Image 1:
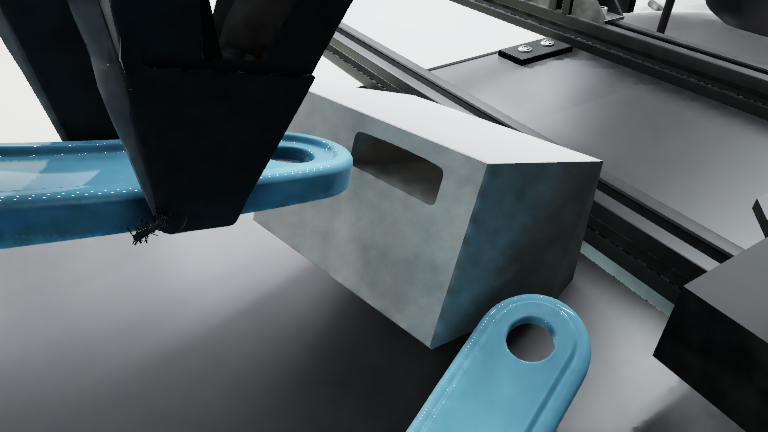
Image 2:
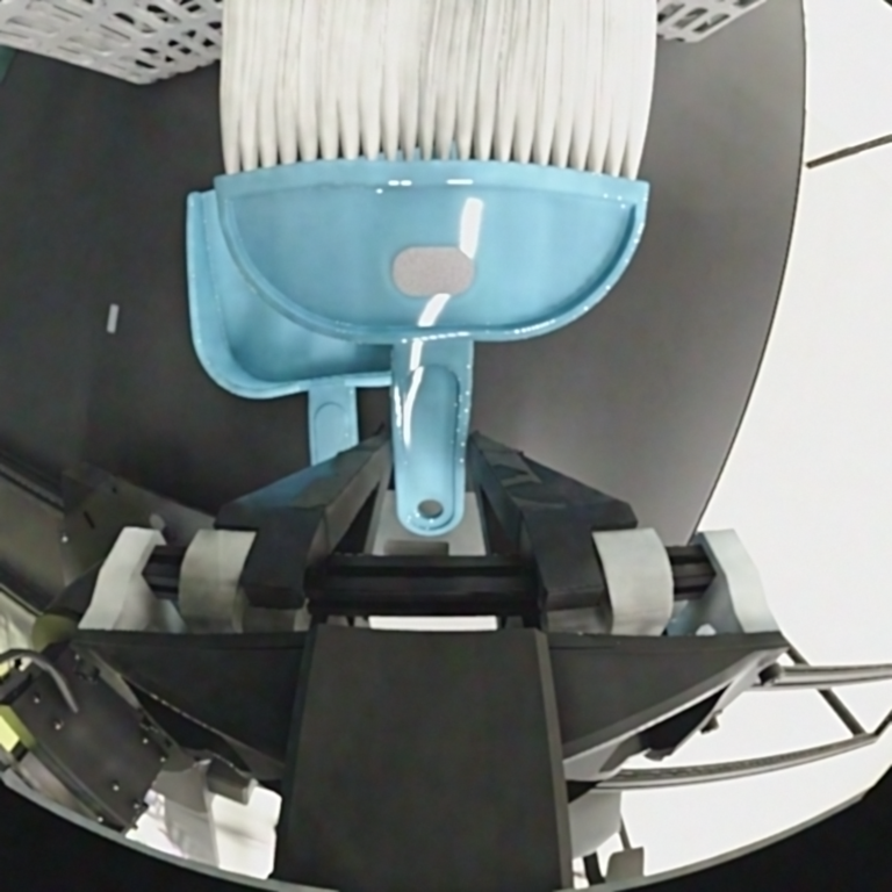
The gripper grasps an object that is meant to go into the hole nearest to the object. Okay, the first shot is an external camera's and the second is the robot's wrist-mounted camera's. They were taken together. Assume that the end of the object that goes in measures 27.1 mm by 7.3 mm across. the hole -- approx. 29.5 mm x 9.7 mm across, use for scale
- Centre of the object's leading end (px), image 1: [337, 156]
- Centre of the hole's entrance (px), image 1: [393, 165]
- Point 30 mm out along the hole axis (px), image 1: [292, 167]
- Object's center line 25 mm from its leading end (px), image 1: [239, 166]
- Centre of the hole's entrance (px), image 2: [416, 548]
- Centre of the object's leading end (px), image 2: [428, 530]
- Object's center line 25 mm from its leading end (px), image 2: [430, 485]
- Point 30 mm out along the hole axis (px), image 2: [415, 502]
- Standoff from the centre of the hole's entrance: 13.5 mm
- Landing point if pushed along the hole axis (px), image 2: [428, 549]
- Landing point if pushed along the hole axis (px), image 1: [377, 156]

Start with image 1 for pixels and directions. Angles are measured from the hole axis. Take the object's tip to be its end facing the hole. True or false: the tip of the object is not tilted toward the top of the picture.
False

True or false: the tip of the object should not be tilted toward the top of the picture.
True

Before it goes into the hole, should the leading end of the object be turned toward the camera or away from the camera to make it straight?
away

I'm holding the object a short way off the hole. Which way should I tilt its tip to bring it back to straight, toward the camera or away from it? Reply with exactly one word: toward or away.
away

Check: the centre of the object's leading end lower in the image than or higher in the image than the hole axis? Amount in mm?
2.2 mm higher

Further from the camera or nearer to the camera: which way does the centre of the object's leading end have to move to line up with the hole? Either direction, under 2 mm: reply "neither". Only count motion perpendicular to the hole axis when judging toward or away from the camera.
Nearer

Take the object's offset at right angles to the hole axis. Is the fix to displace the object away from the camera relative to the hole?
No
